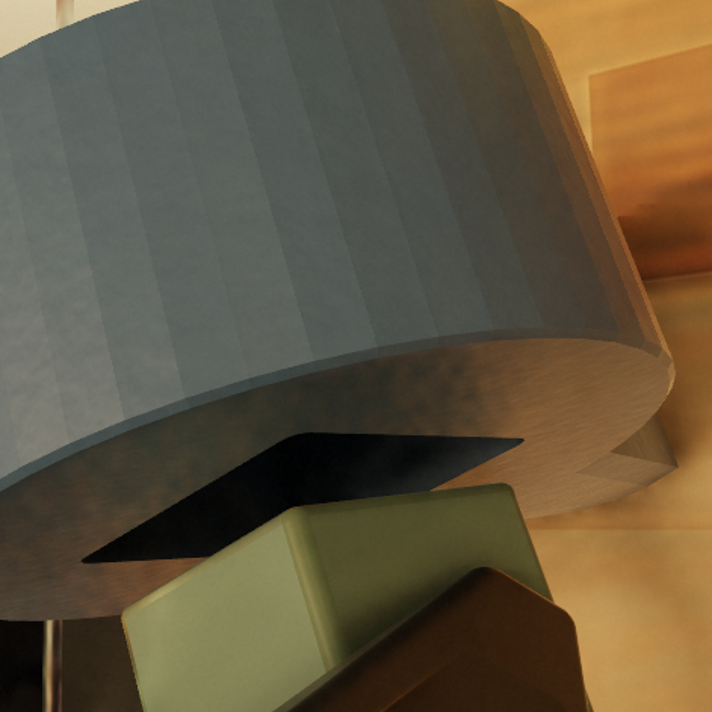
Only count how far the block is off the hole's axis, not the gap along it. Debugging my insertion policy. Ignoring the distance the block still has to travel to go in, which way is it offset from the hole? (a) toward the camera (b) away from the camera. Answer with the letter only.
b

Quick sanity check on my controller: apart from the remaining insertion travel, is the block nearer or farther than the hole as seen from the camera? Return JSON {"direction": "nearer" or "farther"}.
{"direction": "farther"}

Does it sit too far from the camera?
Yes.

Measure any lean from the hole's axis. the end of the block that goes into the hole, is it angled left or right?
left

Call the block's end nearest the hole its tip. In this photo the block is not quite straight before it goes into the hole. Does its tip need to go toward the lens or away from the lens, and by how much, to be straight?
Away from the lens, 2°

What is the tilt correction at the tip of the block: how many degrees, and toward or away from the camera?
2° away from the camera
